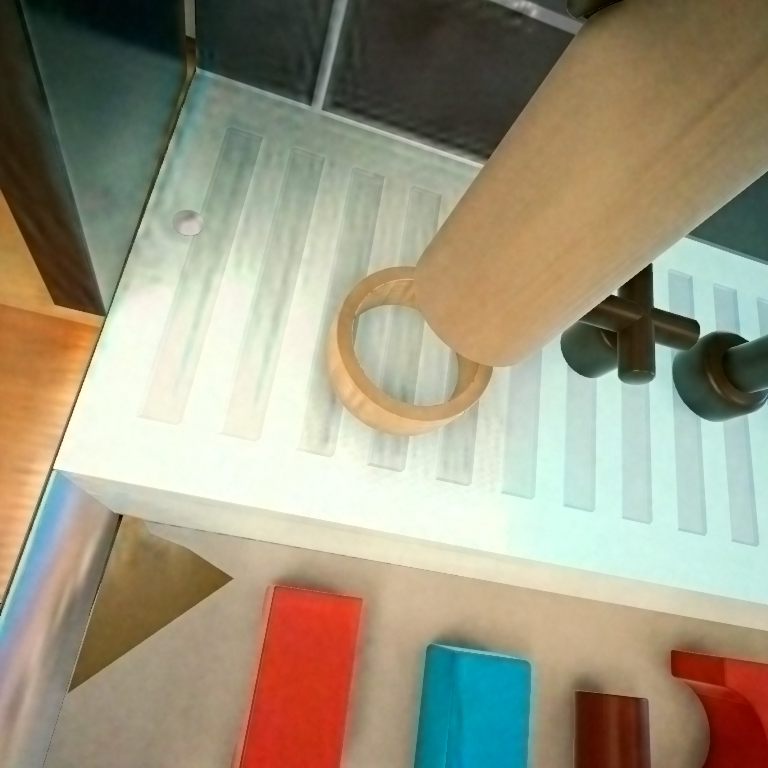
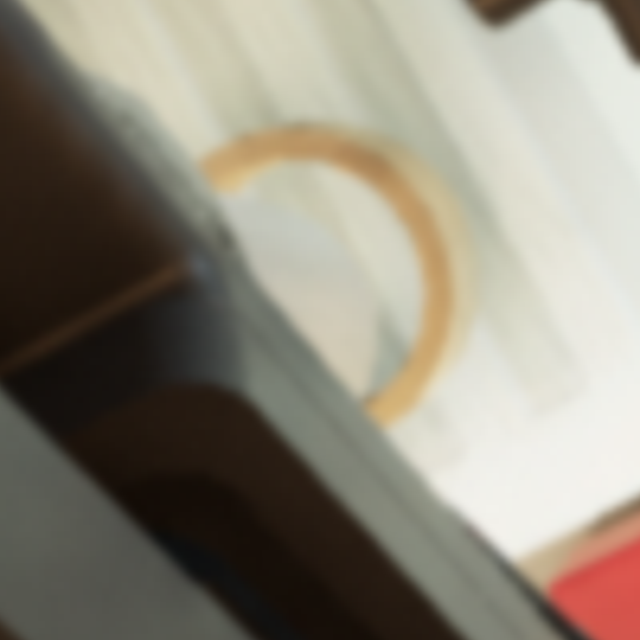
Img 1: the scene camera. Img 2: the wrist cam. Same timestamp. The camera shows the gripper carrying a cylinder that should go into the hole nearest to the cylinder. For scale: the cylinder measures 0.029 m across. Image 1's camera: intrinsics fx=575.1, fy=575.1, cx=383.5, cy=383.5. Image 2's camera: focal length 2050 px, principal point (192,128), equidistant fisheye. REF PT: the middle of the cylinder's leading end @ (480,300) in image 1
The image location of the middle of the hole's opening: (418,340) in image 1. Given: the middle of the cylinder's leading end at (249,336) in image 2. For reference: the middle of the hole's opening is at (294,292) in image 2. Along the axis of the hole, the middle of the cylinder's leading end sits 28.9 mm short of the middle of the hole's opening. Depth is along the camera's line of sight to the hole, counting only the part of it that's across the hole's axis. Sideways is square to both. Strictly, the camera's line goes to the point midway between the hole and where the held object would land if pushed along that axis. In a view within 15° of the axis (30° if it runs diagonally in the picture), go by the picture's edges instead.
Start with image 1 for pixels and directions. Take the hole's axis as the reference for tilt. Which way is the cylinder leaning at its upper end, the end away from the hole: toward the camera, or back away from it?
Back away from it
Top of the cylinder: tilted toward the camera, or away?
Away
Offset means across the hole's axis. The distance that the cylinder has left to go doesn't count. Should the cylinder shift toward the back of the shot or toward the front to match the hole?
Toward the back
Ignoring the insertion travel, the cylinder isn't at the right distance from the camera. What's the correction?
Move it farther from the camera.
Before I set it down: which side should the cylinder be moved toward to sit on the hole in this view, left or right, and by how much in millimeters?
Left, 4.0 millimeters
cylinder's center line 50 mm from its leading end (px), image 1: (689,80)
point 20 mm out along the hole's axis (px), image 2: (241,314)
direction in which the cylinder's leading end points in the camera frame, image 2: [0.35, 0.11, 0.93]
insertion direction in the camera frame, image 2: [0.35, -0.05, 0.94]
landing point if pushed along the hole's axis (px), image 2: (325,301)
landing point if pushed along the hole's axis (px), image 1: (428,354)
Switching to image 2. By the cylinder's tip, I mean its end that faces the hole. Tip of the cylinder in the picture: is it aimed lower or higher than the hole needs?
lower
